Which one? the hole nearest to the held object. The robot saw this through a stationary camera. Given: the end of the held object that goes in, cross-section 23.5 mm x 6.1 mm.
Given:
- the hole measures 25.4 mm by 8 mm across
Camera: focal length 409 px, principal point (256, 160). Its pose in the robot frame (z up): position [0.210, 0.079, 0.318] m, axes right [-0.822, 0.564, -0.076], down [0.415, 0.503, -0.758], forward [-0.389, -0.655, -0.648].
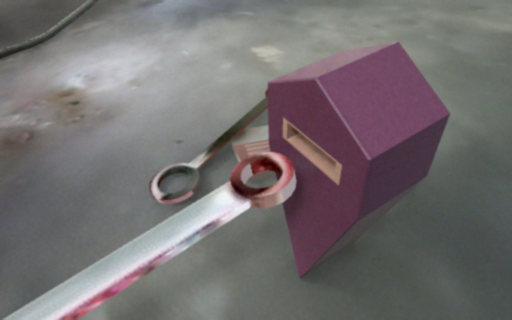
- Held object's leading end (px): (288, 163)
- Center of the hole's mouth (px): (309, 149)
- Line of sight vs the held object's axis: 67°
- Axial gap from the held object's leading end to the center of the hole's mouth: 3 mm
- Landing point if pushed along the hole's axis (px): (293, 160)
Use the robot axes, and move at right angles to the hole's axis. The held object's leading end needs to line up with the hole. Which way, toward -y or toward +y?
+y
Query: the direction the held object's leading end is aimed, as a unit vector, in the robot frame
[-1.00, -0.01, 0.09]
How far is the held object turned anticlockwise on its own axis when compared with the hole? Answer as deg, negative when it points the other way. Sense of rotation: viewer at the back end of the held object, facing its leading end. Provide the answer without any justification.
8
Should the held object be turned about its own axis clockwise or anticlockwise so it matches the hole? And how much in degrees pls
Clockwise, 8°
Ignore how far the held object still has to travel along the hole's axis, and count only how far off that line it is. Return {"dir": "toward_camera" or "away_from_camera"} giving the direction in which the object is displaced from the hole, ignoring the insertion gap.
{"dir": "away_from_camera"}
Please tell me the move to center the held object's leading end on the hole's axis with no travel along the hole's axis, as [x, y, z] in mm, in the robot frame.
[0.0, 9.0, 10.7]
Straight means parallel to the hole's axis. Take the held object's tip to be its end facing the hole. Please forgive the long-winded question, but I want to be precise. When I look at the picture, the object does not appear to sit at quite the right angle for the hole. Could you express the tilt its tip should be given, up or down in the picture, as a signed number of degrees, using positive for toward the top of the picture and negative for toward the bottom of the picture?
-4°
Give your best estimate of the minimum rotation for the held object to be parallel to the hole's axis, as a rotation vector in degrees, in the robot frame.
[0, -5, -1]
